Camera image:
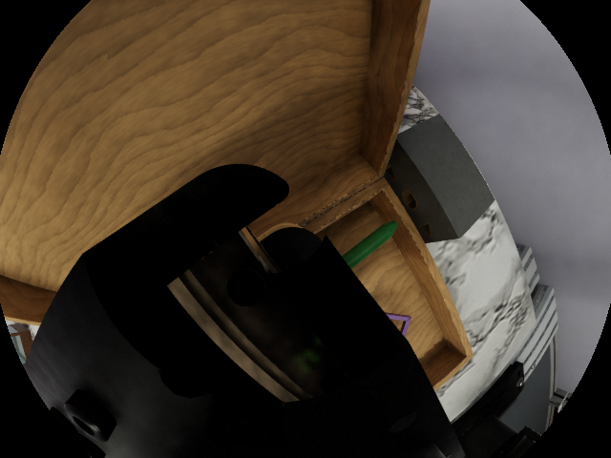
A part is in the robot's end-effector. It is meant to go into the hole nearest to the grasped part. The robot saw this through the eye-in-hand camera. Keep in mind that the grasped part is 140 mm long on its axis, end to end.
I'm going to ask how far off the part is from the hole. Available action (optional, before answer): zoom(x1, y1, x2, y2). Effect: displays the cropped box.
zoom(340, 180, 450, 290)
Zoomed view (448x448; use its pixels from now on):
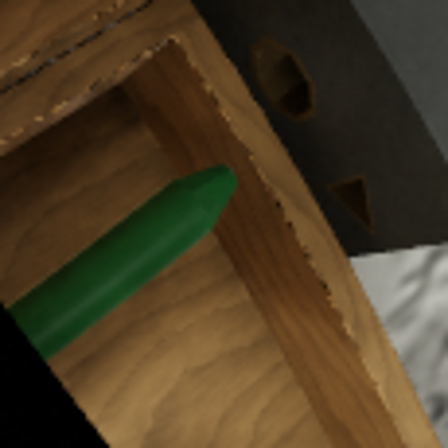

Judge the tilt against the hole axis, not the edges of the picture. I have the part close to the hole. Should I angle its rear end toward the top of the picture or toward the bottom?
Top

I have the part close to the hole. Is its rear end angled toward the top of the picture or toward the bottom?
Bottom

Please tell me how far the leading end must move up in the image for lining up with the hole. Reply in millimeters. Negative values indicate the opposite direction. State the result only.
6.3

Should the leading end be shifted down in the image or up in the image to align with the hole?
Up

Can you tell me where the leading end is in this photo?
(228, 174)

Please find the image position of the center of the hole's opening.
(282, 80)

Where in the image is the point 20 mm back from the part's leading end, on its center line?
(122, 259)

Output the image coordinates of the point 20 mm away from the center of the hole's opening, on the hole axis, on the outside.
(182, 150)

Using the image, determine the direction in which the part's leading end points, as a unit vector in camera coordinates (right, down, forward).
[0.81, -0.57, 0.09]

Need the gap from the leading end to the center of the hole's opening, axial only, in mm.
15.5

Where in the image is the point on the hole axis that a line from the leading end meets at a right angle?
(206, 134)

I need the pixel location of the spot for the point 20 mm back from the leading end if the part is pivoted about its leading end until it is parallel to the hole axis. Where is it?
(118, 252)

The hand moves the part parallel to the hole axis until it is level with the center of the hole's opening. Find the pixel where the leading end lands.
(302, 119)
